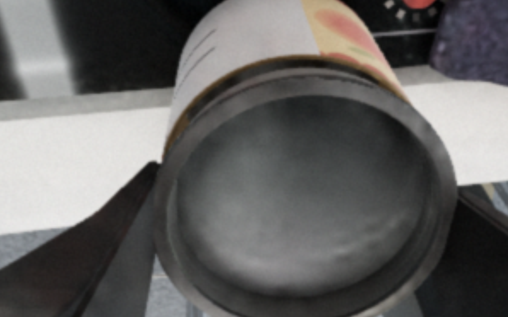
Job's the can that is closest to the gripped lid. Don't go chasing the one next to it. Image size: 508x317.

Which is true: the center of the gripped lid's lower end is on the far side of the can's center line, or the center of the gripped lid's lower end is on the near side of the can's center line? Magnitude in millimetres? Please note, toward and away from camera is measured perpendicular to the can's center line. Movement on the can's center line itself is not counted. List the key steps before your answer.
Leading end at [300, 193], can at [296, 179]
Gap along the axis ≈ 7.1 mm
Pushed straight in, it lands at [297, 176]
Its miss has a component of 2.9 px to the near side
Scale that way ≈ 3.41 px/mm
Offset = 2.9 / 3.41 = 0.9 mm
Final answer: 0.9 mm to the near side
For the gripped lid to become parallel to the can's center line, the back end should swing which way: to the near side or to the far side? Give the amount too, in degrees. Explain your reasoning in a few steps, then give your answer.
If it were straight, the gripped lid would be seen about 37° from end-on
It's seen about 32° from end-on
Its back end leans 37 - 32 = 5° to the near side, so its leading end points to the far side
Final answer: 5 deg to the far side
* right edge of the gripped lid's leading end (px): [430, 167]
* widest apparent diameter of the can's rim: 260 px
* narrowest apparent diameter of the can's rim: 212 px
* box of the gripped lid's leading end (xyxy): [166, 66, 430, 295]
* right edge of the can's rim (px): [424, 154]
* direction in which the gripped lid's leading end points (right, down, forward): [-0.09, -0.50, 0.86]
